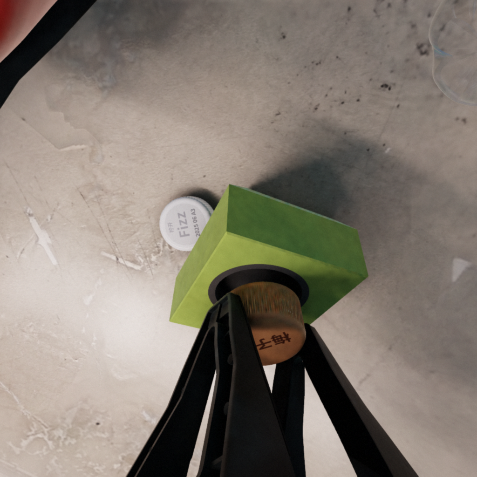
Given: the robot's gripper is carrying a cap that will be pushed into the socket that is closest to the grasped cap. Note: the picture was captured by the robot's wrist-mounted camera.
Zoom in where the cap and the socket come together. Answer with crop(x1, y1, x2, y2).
crop(180, 210, 350, 380)
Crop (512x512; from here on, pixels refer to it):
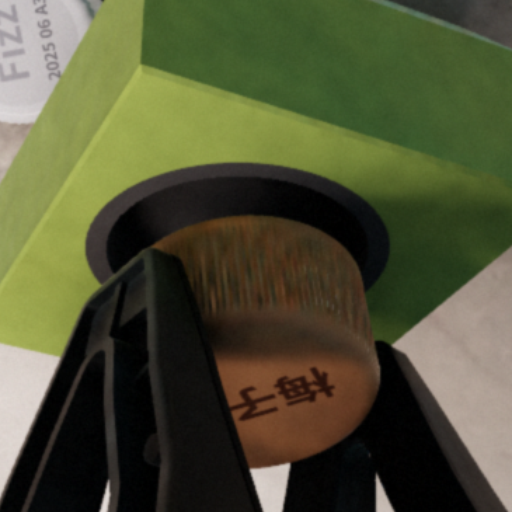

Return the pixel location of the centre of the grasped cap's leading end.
(240, 298)

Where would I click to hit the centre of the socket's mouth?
(236, 255)

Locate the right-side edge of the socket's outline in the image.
(368, 254)

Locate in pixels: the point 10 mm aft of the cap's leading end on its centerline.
(247, 365)

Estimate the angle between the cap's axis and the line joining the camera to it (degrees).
51 degrees

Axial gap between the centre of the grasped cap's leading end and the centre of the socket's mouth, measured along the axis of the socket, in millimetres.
5.9 mm

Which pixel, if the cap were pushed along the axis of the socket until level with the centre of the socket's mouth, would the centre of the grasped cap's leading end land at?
(239, 257)

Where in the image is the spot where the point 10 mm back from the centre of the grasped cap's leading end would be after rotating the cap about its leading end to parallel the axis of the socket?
(241, 372)

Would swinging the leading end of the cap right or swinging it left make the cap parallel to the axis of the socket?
right

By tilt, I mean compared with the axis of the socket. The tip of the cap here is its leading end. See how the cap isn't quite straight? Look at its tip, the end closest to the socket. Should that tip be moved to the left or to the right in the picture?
Right

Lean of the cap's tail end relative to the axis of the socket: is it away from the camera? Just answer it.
no
